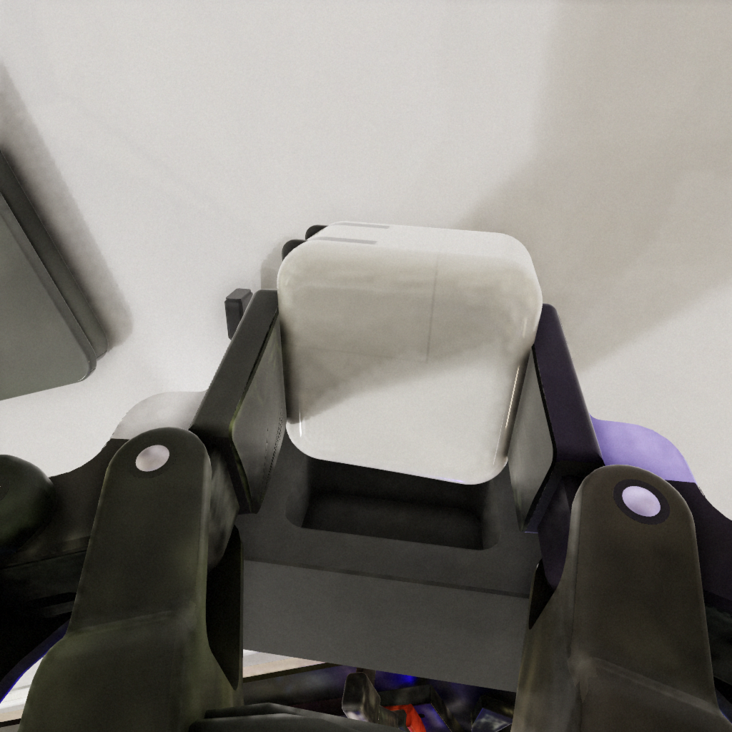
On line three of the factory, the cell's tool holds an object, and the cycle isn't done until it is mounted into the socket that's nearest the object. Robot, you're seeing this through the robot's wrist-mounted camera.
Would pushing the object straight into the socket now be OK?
No. Turn the object 5° counterclockwise, as seen from its rear end. Then slide it straight in.

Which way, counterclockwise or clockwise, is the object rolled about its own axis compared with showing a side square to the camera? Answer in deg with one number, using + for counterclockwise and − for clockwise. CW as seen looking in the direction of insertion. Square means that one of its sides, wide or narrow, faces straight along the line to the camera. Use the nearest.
-7

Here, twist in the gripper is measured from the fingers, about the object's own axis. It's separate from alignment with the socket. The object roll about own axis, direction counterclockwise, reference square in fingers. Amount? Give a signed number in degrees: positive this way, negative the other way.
-7

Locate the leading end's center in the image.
(398, 440)

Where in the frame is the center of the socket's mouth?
(394, 487)

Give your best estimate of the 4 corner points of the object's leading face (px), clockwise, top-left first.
(331, 398), (486, 421), (486, 494), (297, 460)

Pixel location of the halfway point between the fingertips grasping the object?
(401, 331)

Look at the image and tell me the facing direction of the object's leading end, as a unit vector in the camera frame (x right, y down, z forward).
[-0.03, 0.88, 0.48]

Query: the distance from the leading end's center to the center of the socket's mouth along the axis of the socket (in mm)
14 mm

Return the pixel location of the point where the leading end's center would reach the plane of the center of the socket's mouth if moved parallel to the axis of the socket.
(394, 487)
